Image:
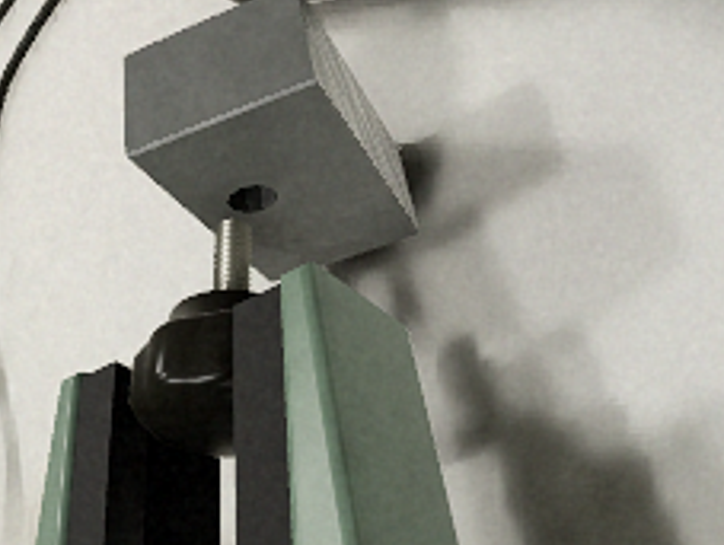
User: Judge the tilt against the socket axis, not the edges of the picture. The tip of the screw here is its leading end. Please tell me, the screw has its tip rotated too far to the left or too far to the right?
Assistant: Too far to the right.

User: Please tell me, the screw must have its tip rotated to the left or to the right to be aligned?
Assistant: To the left.

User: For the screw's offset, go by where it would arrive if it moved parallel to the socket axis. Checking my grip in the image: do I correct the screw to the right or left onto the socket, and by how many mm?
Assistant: Right, 3.6 mm

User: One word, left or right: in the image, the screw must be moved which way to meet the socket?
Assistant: right

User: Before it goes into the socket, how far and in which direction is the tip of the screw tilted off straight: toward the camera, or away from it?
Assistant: 8° away from the camera

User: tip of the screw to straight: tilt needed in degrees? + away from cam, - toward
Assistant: -8°

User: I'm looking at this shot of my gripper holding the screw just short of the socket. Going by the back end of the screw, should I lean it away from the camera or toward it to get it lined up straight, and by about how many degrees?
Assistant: Away from the camera, 8°

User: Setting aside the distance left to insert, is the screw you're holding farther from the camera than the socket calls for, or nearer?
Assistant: Farther
